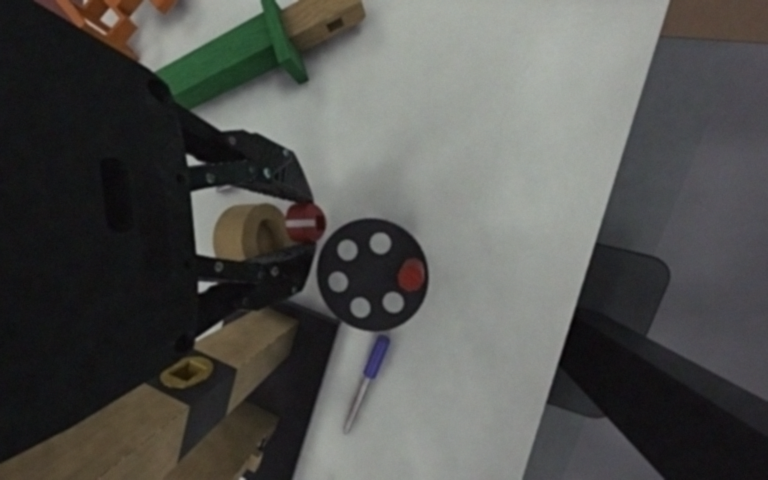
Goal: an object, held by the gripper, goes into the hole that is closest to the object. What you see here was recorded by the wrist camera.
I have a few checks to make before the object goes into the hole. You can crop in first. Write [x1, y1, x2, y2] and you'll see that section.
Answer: [210, 150, 340, 280]
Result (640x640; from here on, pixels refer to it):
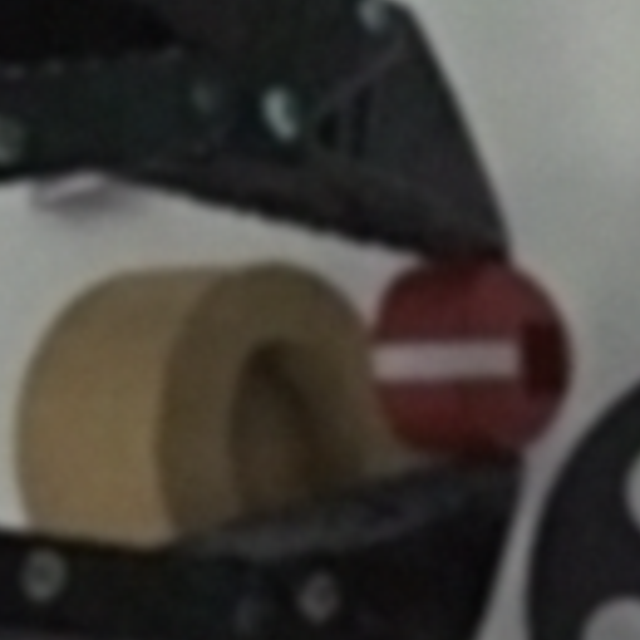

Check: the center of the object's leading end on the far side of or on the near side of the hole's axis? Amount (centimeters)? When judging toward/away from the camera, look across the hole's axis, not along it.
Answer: 0.17 cm to the near side

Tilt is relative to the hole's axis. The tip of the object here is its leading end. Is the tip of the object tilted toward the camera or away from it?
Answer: away

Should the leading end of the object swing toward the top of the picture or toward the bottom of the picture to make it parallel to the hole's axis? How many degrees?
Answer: 0°

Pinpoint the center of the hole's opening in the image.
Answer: (300, 445)

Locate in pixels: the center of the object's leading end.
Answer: (431, 361)

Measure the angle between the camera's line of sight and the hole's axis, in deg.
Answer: 54

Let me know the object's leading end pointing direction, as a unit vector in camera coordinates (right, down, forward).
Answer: [-0.95, 0.01, 0.30]

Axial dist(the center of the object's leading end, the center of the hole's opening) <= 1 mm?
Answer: No

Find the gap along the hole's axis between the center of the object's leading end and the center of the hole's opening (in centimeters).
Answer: 2.71

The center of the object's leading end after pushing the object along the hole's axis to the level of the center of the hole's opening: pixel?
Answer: (289, 367)
